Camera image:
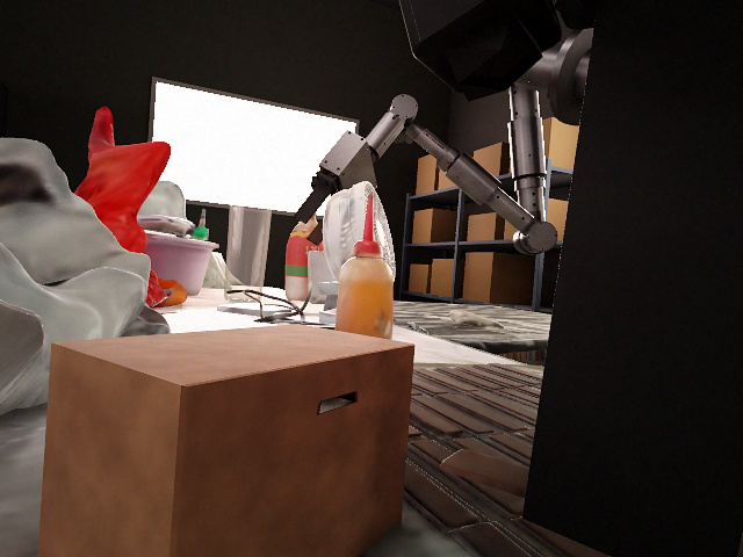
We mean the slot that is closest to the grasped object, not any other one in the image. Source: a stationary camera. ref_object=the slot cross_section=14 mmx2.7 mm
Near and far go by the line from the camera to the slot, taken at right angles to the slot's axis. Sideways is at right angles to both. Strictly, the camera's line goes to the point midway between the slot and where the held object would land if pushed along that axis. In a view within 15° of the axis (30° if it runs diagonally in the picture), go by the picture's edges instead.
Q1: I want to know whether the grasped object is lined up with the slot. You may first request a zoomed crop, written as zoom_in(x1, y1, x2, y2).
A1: zoom_in(200, 177, 580, 557)
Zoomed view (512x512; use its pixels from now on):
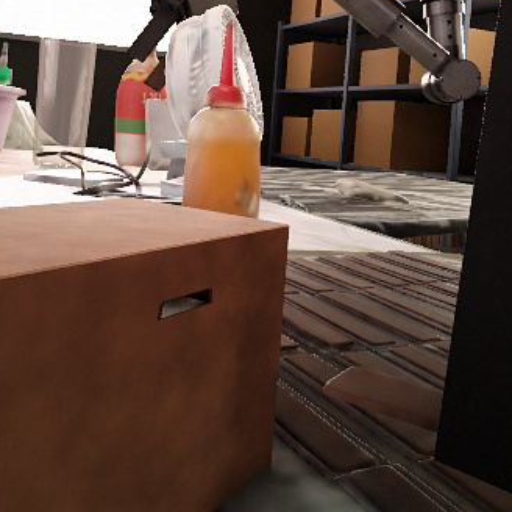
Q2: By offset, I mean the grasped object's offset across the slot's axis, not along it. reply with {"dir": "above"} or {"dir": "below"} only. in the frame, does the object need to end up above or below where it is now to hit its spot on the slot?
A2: {"dir": "above"}
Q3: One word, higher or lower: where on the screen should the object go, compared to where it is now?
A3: higher
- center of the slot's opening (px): (187, 302)
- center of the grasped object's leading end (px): (336, 376)
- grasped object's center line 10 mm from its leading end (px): (401, 397)
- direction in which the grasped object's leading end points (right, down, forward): [-0.82, -0.08, 0.56]
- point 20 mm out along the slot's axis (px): (284, 330)
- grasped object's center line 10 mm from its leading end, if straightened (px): (401, 396)
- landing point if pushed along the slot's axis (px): (177, 327)
